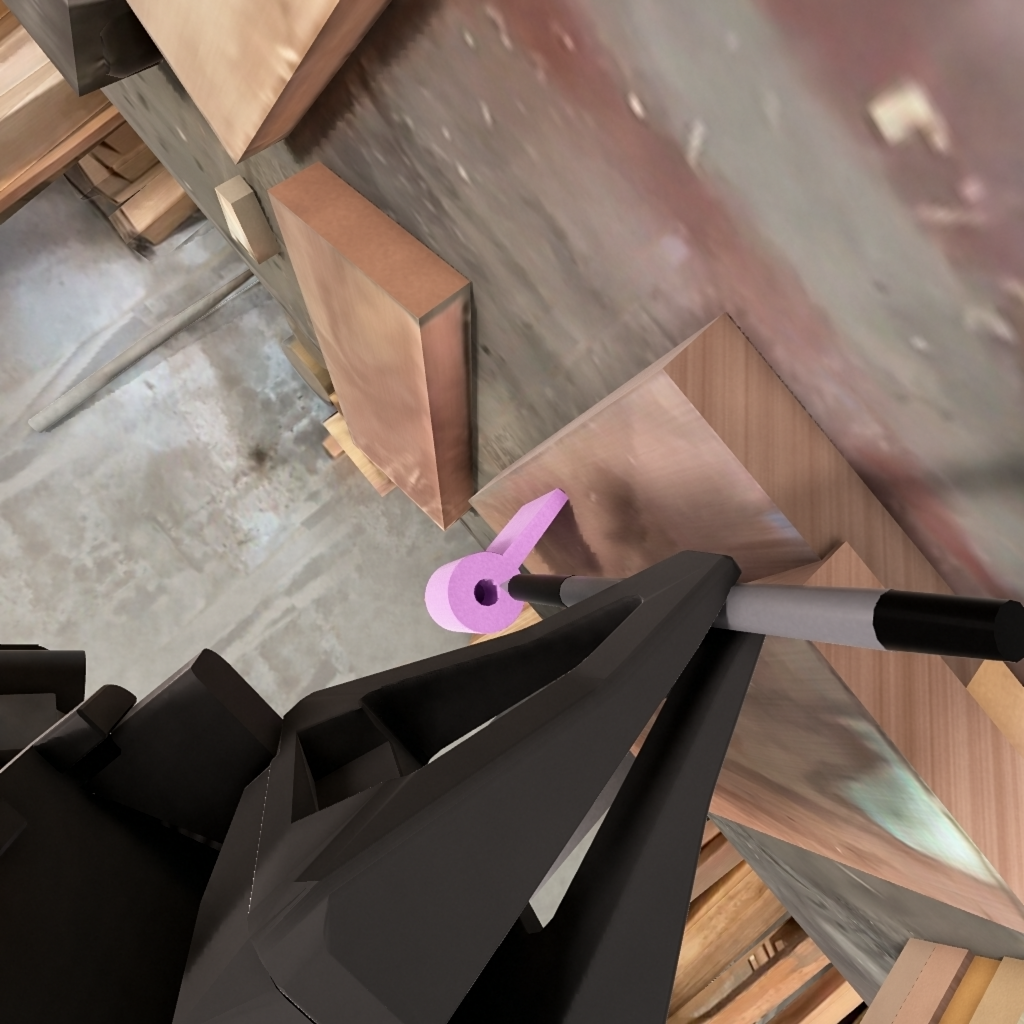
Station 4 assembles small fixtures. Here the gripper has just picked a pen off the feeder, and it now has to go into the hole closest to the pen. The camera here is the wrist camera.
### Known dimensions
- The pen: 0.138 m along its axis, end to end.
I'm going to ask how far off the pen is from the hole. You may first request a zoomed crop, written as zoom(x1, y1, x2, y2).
zoom(440, 520, 560, 640)
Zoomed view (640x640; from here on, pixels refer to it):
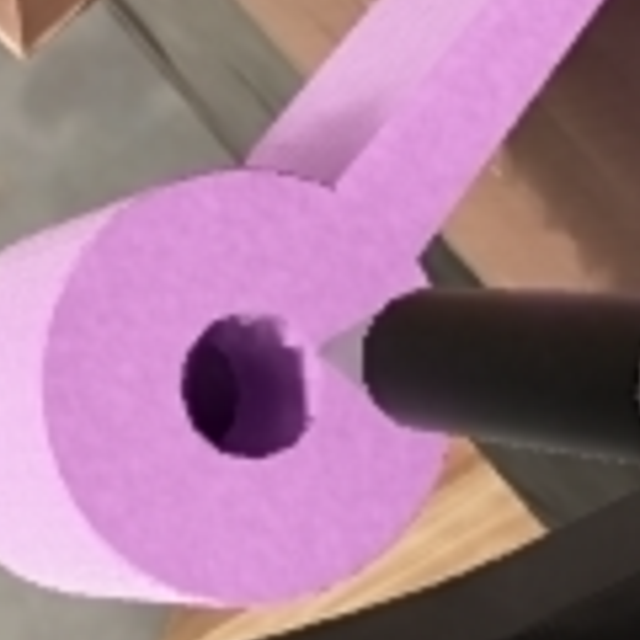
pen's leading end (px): [325, 350]
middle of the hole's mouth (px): [252, 384]
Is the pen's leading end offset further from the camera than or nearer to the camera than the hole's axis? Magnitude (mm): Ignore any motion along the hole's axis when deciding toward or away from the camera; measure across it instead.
nearer, 1 mm
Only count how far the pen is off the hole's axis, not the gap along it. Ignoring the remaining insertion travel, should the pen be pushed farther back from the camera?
Yes.
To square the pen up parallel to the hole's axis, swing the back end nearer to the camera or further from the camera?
nearer
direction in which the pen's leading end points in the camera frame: [-0.39, 0.07, 0.92]
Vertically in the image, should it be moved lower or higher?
Lower
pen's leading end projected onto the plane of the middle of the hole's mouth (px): [235, 365]
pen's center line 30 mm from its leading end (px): [563, 372]
